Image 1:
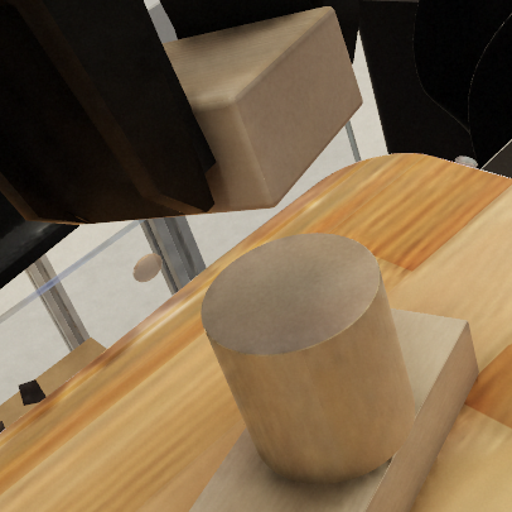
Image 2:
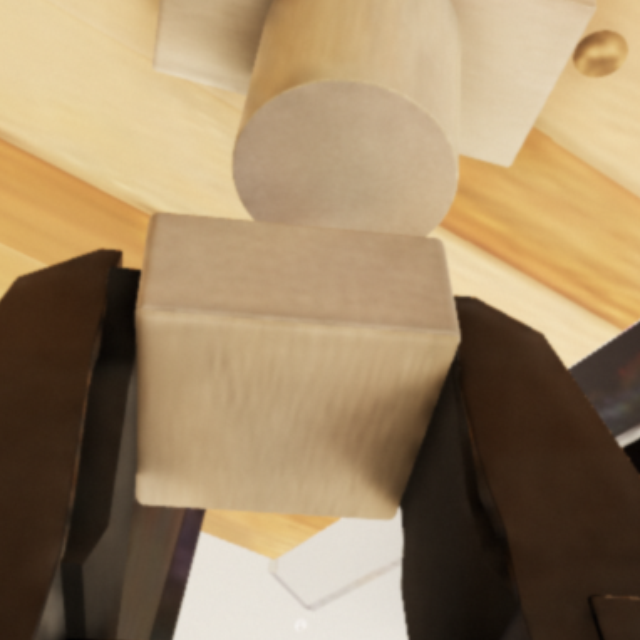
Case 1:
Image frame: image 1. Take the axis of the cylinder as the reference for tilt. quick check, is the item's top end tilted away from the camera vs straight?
yes

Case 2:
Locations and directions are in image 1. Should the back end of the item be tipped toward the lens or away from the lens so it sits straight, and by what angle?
Toward the lens, 9.2°

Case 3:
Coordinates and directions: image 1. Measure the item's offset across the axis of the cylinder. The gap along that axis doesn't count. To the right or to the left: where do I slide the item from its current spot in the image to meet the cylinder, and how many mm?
To the right, 2.3 mm

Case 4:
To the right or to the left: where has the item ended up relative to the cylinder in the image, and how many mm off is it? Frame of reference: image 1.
To the left, 2.3 mm

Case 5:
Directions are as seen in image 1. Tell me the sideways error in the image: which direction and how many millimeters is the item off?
Left, 2.3 mm

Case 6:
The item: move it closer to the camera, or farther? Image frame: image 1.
Farther

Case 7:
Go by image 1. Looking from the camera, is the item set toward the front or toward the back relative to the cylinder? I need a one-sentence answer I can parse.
It is set toward the front.

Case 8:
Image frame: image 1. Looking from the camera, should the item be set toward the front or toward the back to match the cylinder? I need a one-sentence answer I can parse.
It should be set toward the back.
